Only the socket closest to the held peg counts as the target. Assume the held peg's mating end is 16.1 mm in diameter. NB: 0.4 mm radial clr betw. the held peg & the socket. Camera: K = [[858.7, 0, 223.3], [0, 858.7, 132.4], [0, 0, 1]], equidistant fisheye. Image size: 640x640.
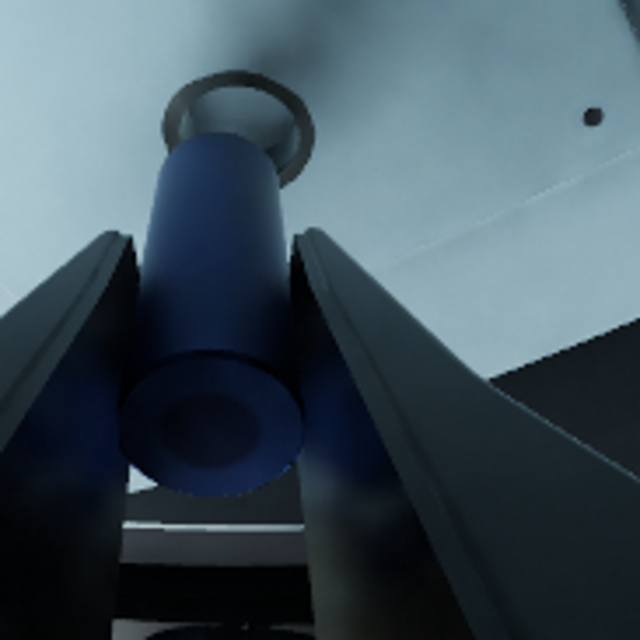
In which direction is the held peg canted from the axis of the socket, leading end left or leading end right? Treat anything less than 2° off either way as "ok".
Left

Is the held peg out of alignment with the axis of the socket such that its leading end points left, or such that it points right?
Left

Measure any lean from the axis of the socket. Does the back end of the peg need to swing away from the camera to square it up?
Yes

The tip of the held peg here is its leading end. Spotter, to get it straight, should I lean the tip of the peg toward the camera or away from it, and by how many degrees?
Toward the camera, 16°

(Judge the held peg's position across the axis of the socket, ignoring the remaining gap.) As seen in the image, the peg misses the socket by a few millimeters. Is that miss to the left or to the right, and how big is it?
To the left, 1.9 mm

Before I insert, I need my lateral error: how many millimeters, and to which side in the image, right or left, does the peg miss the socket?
1.9 mm, left
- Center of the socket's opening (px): (239, 136)
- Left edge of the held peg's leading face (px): (157, 180)
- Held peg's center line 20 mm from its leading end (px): (216, 260)
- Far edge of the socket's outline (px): (232, 183)
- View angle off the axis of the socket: 36°
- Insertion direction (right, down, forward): [0.09, -0.58, 0.81]
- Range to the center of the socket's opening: 12.3 cm
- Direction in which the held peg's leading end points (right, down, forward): [0.00, -0.34, 0.94]

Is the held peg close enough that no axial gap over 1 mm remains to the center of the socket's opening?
No
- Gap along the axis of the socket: 11.9 mm
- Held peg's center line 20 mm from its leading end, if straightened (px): (200, 297)
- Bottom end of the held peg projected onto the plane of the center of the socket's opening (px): (225, 135)
